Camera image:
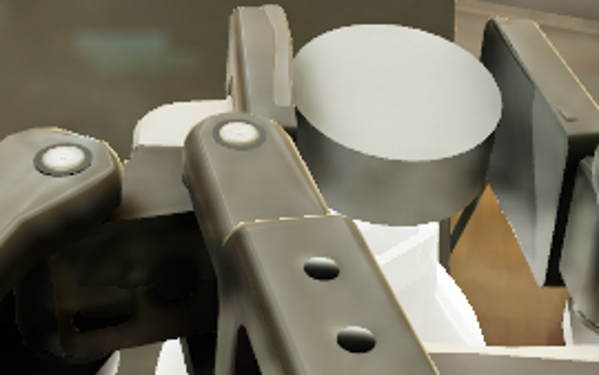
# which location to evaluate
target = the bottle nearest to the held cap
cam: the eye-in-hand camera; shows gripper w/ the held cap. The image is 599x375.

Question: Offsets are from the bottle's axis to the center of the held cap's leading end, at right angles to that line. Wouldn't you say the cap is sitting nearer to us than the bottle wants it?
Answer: No

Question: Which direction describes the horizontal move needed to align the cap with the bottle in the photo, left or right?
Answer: Left

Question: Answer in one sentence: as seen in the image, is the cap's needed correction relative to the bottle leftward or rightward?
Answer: Its needed correction is leftward.

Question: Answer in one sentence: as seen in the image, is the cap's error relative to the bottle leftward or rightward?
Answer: Its error is rightward.

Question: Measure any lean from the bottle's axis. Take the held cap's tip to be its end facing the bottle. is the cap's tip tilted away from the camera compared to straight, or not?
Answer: no

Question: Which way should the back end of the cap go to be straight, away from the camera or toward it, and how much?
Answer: Toward the camera, 4 degrees.
